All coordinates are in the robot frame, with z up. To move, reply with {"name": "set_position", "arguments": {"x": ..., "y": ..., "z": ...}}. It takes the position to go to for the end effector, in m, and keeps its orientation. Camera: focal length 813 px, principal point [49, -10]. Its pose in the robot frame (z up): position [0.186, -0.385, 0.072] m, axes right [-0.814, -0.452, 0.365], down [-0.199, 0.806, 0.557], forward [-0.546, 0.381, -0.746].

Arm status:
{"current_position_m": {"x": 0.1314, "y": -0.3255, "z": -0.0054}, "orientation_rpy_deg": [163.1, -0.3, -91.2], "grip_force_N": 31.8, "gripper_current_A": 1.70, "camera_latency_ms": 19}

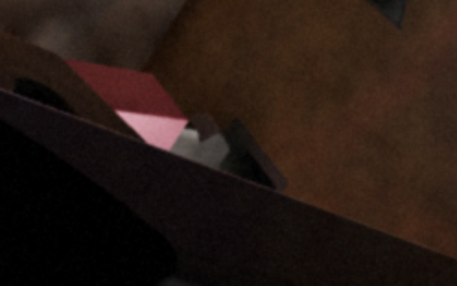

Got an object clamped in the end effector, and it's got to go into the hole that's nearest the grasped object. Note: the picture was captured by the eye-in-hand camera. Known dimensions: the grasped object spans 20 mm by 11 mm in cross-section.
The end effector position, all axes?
{"x": 0.1314, "y": -0.3255, "z": -0.0054}
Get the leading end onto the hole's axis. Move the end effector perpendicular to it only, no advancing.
{"name": "set_position", "arguments": {"x": 0.1314, "y": -0.3194, "z": -0.0003}}
